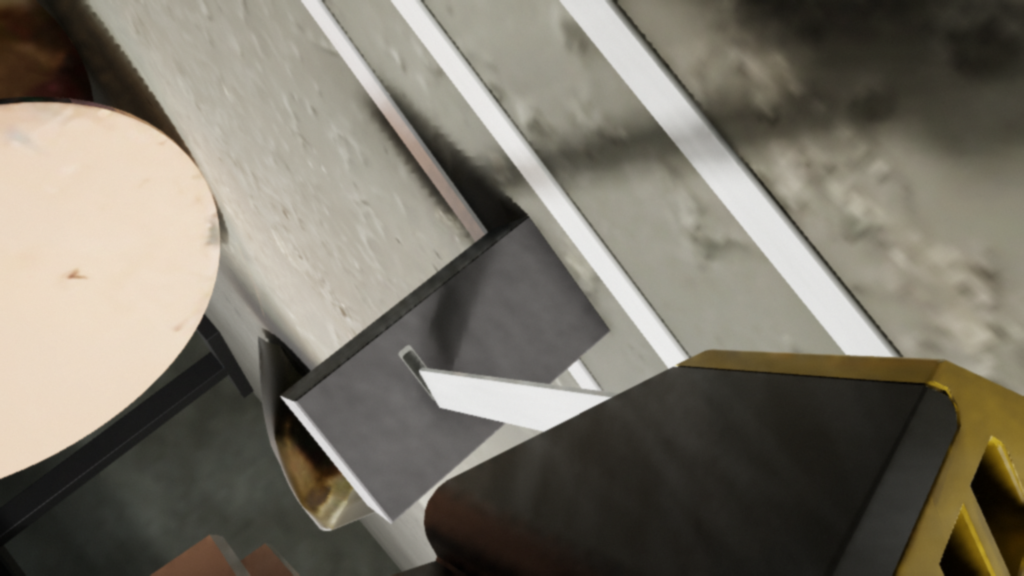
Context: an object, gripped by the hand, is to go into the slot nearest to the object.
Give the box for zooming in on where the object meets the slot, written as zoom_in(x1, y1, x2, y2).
zoom_in(360, 340, 480, 460)
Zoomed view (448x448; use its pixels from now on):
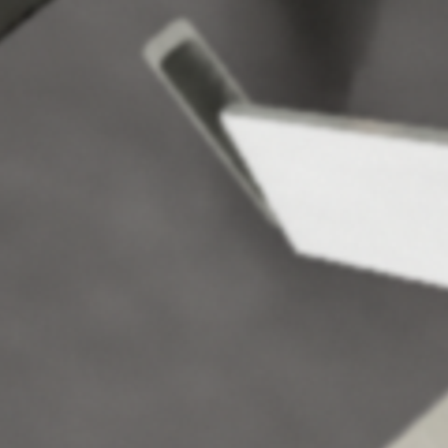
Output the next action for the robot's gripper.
Tilt the object's tail end 5 deg towards the camera, pivoting on its leading end. Roll it 7 deg counterclockwise, as seen from its tail end. Move the object 4.2 mm up in the image and 2.7 mm towards the camera. Then push it straight in.
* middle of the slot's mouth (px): (230, 122)
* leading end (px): (267, 177)
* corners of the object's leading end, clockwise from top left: (217, 112), (235, 100), (316, 242), (298, 254)
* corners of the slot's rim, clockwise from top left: (155, 62), (191, 33), (304, 182), (269, 211)
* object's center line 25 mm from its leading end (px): (382, 198)
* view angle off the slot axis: 15 deg
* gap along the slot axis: 4.2 mm
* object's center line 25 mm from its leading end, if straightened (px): (355, 191)
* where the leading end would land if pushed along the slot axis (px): (253, 175)
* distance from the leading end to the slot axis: 5.0 mm
